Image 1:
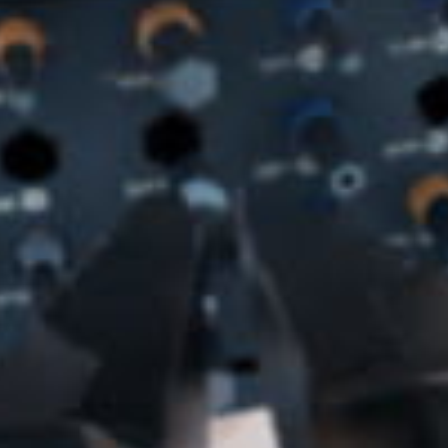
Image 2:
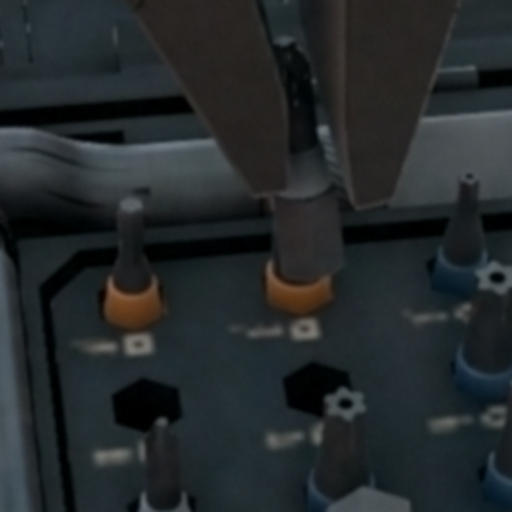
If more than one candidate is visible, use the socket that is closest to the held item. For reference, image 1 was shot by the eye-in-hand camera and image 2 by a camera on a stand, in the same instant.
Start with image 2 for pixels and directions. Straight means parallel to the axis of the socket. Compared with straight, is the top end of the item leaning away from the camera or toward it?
Away
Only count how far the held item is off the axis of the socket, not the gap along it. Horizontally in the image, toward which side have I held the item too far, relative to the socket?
The left.
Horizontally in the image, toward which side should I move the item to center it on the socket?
The right.
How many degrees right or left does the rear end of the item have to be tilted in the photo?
8° right.
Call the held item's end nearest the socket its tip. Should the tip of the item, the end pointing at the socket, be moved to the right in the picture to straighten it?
No
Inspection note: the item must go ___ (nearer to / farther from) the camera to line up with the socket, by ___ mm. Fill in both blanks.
Nearer to, 3 mm
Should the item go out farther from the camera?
No
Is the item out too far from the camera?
Yes
